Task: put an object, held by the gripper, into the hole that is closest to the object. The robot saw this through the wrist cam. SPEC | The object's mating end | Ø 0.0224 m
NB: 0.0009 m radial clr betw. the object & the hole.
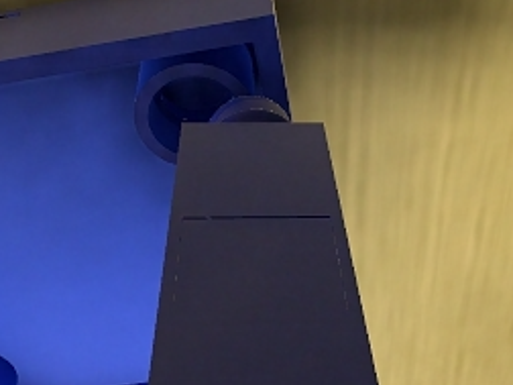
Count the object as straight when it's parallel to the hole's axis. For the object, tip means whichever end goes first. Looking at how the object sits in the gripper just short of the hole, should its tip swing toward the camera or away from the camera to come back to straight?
Its tip should swing 7° toward the camera.
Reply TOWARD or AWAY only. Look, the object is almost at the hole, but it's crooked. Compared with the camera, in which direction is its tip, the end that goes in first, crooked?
AWAY
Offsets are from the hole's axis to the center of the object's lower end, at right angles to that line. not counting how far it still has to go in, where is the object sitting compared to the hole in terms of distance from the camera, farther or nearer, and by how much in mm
nearer, 4.2 mm
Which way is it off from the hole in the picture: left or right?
Right
